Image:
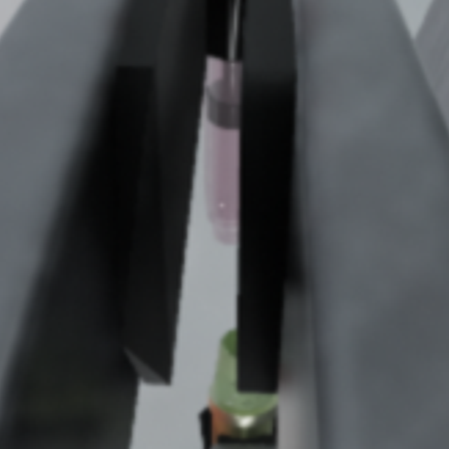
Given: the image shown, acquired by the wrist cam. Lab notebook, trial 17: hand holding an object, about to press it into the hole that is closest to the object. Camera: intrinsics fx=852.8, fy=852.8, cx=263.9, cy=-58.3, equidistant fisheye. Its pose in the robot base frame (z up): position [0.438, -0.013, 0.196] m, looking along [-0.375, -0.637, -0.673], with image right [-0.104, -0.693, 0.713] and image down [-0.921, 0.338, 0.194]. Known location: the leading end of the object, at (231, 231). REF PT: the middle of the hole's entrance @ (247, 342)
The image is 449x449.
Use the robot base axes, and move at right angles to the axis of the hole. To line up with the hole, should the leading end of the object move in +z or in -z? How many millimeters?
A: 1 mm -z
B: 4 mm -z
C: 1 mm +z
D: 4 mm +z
C
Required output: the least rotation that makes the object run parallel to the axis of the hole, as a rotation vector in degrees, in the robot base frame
[2, 7, -9]
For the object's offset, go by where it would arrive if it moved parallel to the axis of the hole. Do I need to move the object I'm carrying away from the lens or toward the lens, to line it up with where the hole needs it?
I need to move it away from the lens.
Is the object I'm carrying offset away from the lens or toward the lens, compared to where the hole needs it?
It's offset toward the lens.
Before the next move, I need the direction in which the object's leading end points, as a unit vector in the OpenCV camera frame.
[-0.03, 0.92, 0.40]
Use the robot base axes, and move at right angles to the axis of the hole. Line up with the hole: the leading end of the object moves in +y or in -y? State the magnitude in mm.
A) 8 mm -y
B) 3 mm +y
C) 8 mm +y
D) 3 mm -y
D
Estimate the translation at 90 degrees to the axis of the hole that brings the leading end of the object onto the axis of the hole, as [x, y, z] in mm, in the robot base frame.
[-0.7, -3.0, 1.2]
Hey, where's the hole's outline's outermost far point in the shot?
(247, 328)
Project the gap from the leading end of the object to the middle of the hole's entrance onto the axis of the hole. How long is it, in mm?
21 mm
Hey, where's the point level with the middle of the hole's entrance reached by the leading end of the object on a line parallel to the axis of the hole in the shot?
(226, 347)
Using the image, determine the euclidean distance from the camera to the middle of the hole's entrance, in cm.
13.1 cm
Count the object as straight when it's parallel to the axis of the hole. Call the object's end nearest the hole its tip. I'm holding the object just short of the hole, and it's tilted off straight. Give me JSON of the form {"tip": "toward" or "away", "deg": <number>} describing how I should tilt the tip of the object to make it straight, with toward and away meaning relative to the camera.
{"tip": "toward", "deg": 11}
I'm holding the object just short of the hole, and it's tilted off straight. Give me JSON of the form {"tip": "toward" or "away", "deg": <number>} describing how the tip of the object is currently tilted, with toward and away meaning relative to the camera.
{"tip": "away", "deg": 11}
